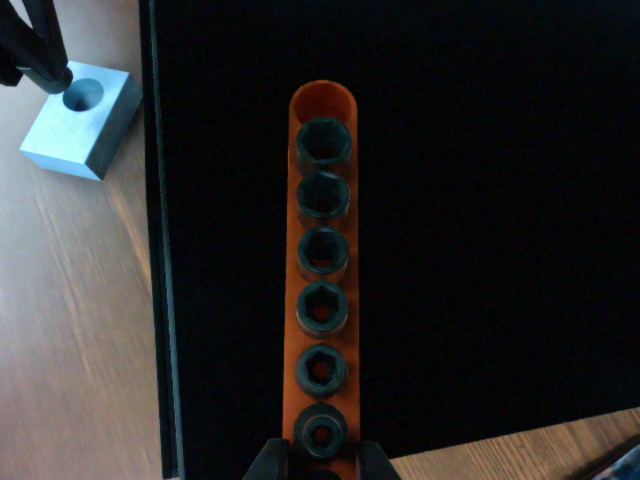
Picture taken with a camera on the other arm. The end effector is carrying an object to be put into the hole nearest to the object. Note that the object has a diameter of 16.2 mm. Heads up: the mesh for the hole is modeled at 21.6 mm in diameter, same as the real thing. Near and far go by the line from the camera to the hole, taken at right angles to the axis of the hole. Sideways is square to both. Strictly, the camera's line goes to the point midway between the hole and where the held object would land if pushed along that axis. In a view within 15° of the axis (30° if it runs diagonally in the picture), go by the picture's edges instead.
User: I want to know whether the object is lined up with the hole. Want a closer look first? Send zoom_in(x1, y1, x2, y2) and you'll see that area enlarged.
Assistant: zoom_in(10, 40, 110, 140)
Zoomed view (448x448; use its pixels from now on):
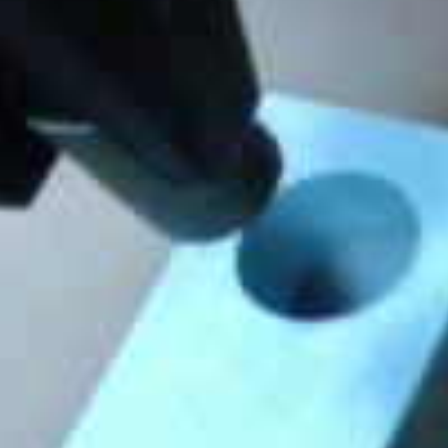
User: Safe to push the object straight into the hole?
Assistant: Not yet. Swing the object's rear end 7° right, pivoting on its leading end. Move the object 0.53 cm right and 0.35 cm away from the camera. Then slide it straight in.
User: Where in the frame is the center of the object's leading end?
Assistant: [214, 182]
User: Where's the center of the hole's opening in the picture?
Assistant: [328, 245]
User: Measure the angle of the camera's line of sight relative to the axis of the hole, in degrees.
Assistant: 47°
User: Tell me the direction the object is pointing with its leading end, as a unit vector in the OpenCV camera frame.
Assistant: [0.10, 0.26, 0.96]
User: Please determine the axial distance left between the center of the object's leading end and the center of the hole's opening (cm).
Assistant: 1.78 cm
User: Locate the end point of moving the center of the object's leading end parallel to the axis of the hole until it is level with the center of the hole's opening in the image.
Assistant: [303, 288]
